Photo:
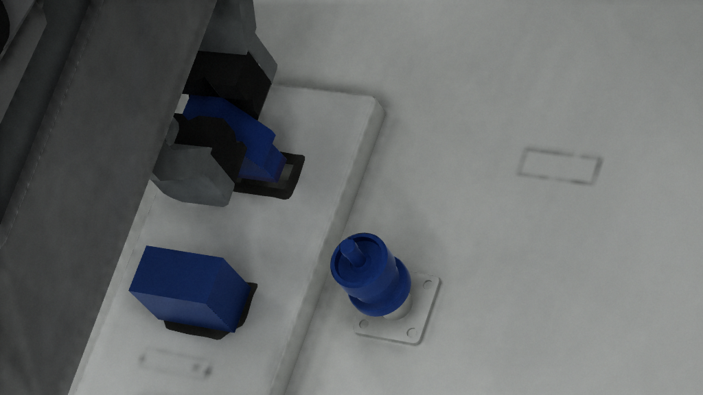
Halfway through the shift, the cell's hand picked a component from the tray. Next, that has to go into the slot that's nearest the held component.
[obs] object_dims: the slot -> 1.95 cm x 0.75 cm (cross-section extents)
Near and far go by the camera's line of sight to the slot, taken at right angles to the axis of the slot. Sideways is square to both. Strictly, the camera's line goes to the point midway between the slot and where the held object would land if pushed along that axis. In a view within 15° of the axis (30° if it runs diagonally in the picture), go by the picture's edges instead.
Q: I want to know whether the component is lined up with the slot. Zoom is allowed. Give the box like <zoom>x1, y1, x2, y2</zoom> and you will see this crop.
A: <zoom>200, 80, 350, 230</zoom>
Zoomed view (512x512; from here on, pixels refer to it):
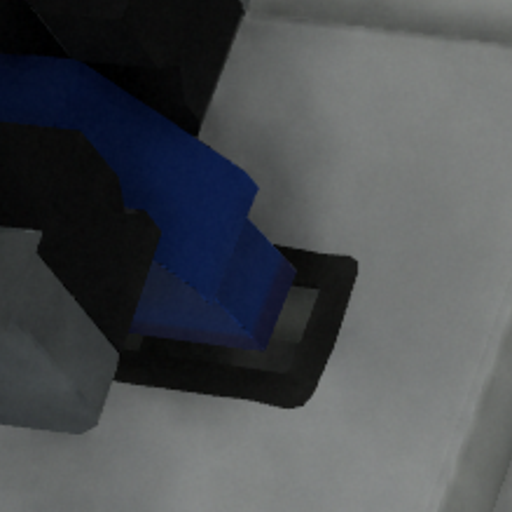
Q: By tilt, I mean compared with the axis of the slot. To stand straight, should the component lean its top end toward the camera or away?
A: toward
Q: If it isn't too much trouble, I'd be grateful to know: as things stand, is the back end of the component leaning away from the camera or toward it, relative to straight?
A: Away
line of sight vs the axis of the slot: 38 deg
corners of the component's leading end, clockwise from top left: (88, 243), (297, 270), (264, 351), (54, 323)
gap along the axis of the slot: 3.1 mm
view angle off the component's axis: 42 deg
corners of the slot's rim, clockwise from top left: (92, 250), (323, 283), (288, 375), (57, 340)
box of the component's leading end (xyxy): [54, 243, 297, 351]
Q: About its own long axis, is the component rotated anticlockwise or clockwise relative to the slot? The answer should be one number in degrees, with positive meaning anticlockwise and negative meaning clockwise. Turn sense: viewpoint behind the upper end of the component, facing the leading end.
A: -1
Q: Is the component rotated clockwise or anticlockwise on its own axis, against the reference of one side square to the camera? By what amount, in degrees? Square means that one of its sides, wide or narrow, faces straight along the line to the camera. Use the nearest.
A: anticlockwise, 31 deg
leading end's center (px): (175, 296)
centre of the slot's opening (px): (189, 312)
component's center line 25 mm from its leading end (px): (9, 119)
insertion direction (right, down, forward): [0.34, 0.46, 0.82]
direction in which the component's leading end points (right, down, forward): [0.42, 0.47, 0.78]
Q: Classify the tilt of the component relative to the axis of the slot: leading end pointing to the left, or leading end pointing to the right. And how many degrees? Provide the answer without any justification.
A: right, 3 deg
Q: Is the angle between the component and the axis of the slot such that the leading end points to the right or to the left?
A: right
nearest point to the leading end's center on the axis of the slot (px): (172, 291)
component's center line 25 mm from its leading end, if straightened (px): (34, 122)
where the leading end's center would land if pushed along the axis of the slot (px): (191, 317)
